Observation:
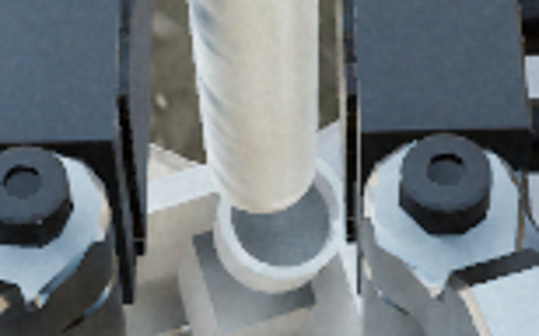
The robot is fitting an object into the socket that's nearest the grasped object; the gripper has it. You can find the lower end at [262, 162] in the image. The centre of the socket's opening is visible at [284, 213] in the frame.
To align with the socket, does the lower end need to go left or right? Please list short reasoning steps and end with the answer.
Lower end at [262, 162], socket at [284, 213]
Gap along the axis ≈ 20.8 mm
Pushed straight in, it lands at [255, 178]
Its miss has a component of 28.9 px left
Scale that way ≈ 7.15 px/mm
Offset = 28.9 / 7.15 = 4.0 mm
Answer: Right

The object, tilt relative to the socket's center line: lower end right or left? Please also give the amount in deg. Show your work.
Lower end at [262, 162]
50 mm back along its center line: [254, 11]
If it were straight, that would be at [282, 110]
The difference has a component of 28.1 px left
At about 9.06 px/mm, that's 28.1 / 9.06 = 3.1 mm
Its top leans asin(3.1 / 50) = 4° that way, so its lower end points right
Answer: Right, 4°

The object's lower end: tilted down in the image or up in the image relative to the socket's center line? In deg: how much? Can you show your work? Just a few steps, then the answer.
Lower end at [262, 162]
50 mm back along its center line: [254, 11]
If it were straight, that would be at [282, 110]
The difference has a component of 100.9 px up in the image
At about 9.0 px/mm, that's 100.9 / 9.0 = 11.2 mm
Its top leans asin(11.2 / 50) = 13° that way, so its lower end points down in the image
Answer: Down, 13°

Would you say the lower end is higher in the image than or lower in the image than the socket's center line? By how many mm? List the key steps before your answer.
Lower end at [262, 162], socket at [284, 213]
Gap along the axis ≈ 20.8 mm
Pushed straight in, it lands at [255, 178]
Its miss has a component of 34.5 px up in the image
Scale that way ≈ 7.21 px/mm
Offset = 34.5 / 7.21 = 4.8 mm
Answer: Higher, 4.8 mm
